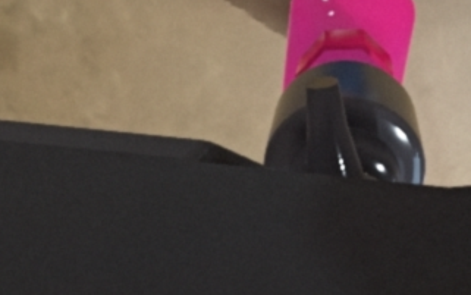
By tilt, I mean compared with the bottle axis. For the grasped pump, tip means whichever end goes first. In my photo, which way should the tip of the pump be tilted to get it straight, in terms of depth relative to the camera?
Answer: Away from the camera
